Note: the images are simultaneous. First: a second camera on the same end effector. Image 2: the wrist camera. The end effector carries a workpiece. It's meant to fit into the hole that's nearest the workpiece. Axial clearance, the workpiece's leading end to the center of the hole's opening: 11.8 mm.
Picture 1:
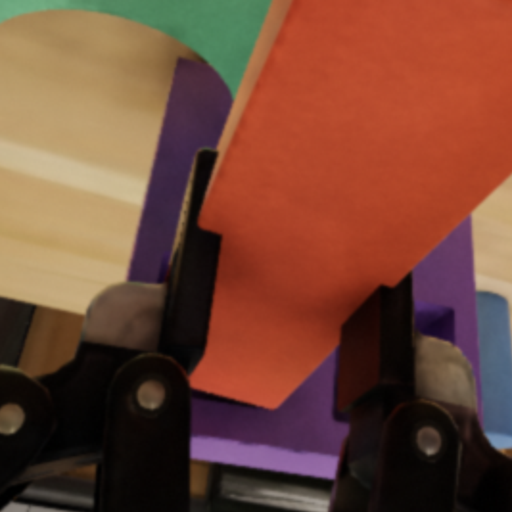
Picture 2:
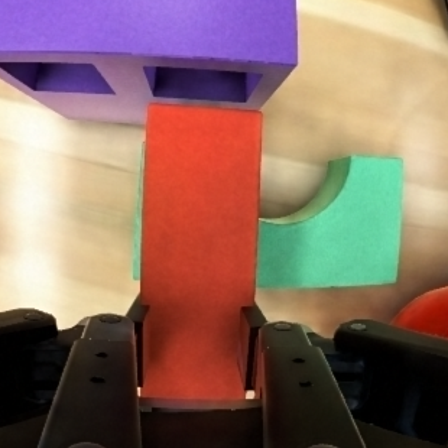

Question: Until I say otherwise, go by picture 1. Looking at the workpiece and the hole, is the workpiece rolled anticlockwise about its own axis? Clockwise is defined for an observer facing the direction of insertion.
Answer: No
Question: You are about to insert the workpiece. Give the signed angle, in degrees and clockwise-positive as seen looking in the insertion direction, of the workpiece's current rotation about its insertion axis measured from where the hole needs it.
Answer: +6.0°
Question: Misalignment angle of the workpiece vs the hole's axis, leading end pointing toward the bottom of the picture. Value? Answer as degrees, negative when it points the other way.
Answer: 1.2
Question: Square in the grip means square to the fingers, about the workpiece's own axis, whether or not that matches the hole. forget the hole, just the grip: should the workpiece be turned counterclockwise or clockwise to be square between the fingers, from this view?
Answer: counterclockwise
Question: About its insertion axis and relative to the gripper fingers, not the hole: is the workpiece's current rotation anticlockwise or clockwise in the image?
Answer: clockwise
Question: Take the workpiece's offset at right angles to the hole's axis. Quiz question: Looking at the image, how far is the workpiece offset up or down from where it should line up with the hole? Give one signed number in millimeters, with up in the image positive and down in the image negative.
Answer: -3.1 mm
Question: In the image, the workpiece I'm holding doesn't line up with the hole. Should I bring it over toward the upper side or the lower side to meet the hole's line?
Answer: upper
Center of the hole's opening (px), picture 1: (218, 327)
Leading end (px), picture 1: (226, 325)
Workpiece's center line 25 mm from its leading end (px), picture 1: (247, 292)
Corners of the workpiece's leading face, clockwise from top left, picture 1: (180, 245), (301, 281), (276, 412), (140, 375)
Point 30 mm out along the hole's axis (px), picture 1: (242, 291)
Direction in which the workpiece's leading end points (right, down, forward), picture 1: [-0.29, 0.55, 0.79]
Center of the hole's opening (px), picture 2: (200, 86)
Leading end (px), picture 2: (198, 115)
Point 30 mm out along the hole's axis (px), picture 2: (195, 166)
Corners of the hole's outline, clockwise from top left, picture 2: (140, 65), (264, 73), (245, 102), (153, 96)
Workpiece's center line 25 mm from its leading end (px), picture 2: (195, 185)
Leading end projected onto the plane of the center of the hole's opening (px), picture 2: (200, 84)
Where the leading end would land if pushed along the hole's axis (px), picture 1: (217, 338)
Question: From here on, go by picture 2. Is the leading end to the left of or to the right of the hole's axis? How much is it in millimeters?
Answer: 0.1 mm left
